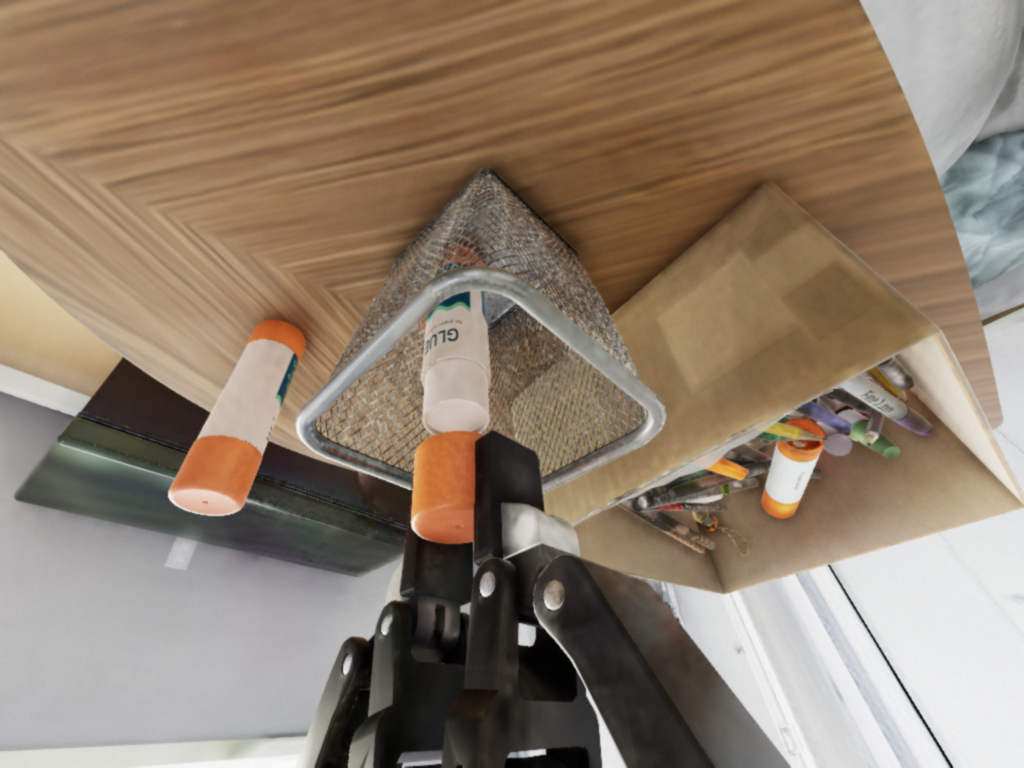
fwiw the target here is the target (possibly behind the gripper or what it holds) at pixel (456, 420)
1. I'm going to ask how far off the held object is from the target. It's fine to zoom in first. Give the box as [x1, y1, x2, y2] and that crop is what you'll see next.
[330, 300, 550, 520]
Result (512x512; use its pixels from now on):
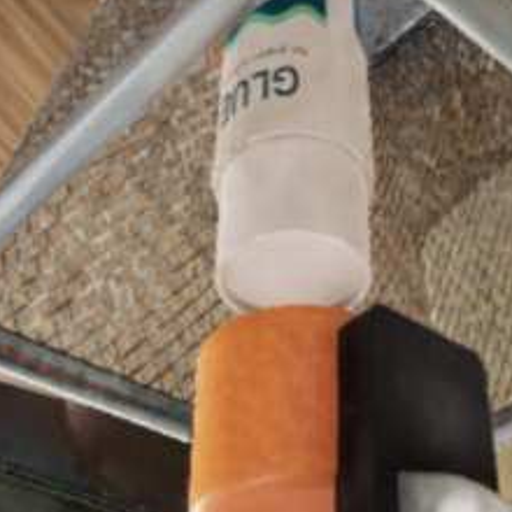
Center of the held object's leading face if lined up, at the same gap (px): (292, 369)
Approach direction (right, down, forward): [-0.08, -0.74, 0.67]

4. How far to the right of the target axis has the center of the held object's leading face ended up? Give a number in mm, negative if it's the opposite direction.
1

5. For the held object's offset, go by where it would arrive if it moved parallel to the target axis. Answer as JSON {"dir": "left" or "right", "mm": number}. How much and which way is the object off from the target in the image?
{"dir": "right", "mm": 1}

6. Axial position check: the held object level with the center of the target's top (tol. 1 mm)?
No
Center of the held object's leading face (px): (298, 360)
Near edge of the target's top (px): (294, 230)
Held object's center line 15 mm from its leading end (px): (299, 458)
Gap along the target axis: 16 mm
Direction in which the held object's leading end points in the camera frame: [-0.09, -0.74, 0.66]

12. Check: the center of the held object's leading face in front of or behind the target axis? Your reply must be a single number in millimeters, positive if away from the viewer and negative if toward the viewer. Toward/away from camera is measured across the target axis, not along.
-2
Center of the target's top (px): (293, 281)
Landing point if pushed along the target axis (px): (299, 272)
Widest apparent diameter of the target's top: 156 px
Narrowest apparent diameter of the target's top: 95 px

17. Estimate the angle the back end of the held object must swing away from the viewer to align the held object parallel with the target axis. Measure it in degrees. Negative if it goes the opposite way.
-1

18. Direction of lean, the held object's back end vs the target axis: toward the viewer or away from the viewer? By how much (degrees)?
1 degree away
